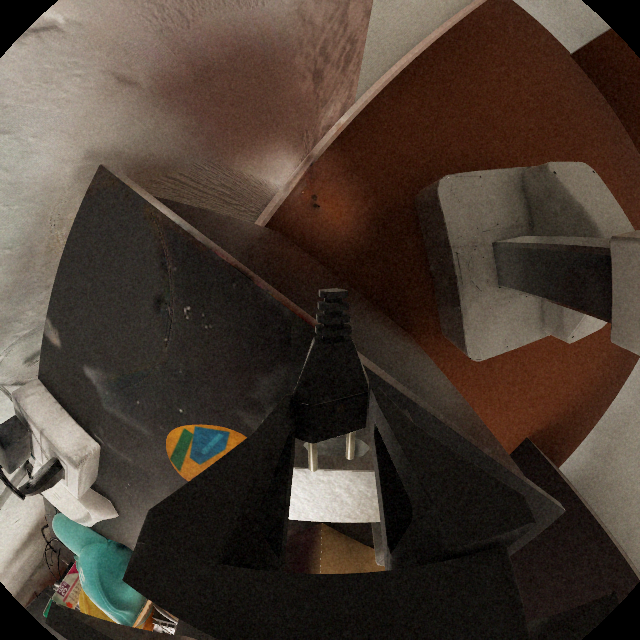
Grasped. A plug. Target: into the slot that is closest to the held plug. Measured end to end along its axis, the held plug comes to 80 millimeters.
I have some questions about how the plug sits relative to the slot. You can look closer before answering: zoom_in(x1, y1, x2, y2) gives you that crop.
zoom_in(110, 200, 460, 550)
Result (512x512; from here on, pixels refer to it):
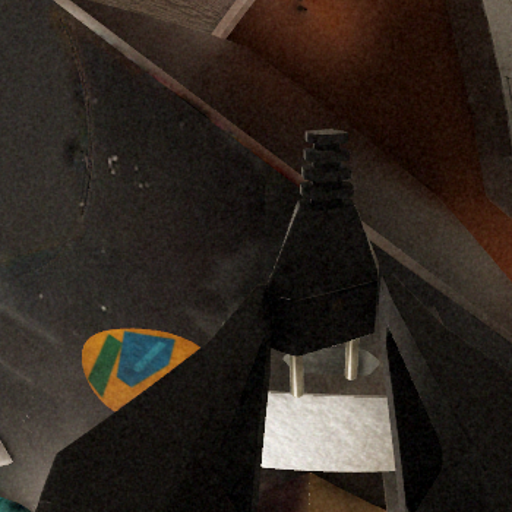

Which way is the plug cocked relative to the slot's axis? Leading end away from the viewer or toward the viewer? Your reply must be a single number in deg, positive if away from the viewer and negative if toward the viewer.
-1

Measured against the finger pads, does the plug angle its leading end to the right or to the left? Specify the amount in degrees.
Left, 1°

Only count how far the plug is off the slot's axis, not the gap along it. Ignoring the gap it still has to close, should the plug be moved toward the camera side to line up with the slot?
No

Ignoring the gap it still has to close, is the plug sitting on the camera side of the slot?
Yes
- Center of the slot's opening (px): [331, 361]
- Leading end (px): [324, 387]
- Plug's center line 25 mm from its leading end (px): [325, 324]
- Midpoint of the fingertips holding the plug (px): [324, 295]
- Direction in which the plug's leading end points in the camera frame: [0.01, 0.97, 0.22]
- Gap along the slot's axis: 3.4 mm
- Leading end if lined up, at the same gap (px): [332, 353]
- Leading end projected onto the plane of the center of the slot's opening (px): [324, 394]
